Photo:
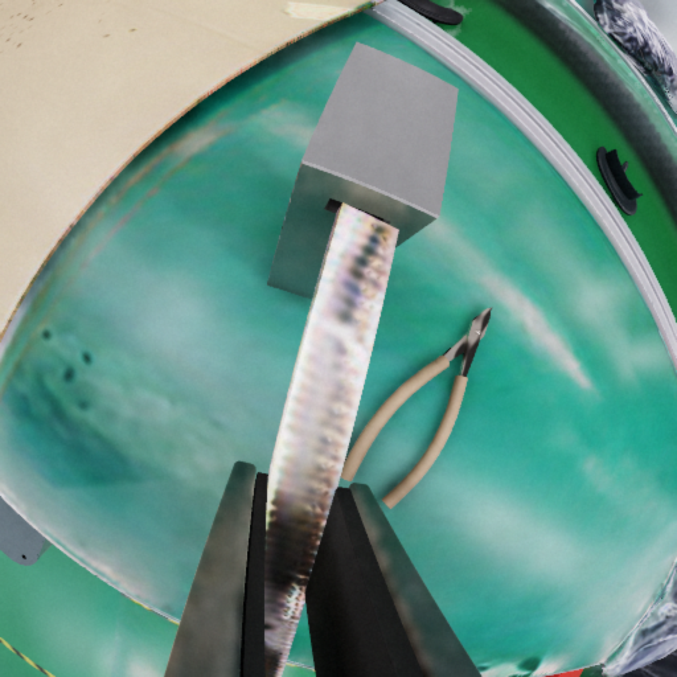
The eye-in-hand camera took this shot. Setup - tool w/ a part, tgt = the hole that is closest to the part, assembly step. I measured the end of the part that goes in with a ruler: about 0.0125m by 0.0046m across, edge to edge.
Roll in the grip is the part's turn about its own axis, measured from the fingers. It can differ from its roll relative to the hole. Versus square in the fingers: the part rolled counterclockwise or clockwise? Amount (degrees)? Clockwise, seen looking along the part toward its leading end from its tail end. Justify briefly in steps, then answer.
Across its leading end, its midline runs from [339, 206] to [395, 226]
Square in the fingers, that would run from [339, 207] to [396, 226]
So it's rolled about 2° clockwise
Answer: clockwise, 2 degrees

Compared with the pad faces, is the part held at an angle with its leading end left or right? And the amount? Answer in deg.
0 degrees

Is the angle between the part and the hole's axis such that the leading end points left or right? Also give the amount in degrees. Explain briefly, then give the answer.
Leading end at [368, 216]
50 mm back along its center line: [303, 467]
If it were straight, that would be at [297, 472]
The difference has a component of 4.4 px right
At about 5.42 px/mm, that's 4.4 / 5.42 = 0.8 mm
Its tail end leans asin(0.8 / 50) = 1° that way, so its leading end points left
Answer: left, 1 degree

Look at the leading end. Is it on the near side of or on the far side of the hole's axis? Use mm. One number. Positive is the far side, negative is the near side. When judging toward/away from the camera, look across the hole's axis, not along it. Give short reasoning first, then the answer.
Leading end at [368, 216], hole at [357, 215]
Gap along the axis ≈ 1.4 mm
Pushed straight in, it lands at [370, 210]
Its miss has a component of 7.7 px to the near side
Scale that way ≈ 2.33 px/mm
Offset = 7.7 / 2.33 = 3.3 mm
Answer: -3.3

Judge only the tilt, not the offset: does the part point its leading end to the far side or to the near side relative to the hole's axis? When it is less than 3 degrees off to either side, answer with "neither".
near side

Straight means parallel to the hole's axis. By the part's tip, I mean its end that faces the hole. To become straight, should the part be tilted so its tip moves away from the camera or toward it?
It should be tilted so its tip moves away from the camera.
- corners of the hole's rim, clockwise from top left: [330, 198], [391, 222], [381, 231], [323, 209]
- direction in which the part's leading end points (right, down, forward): [0.25, -0.97, 0.05]
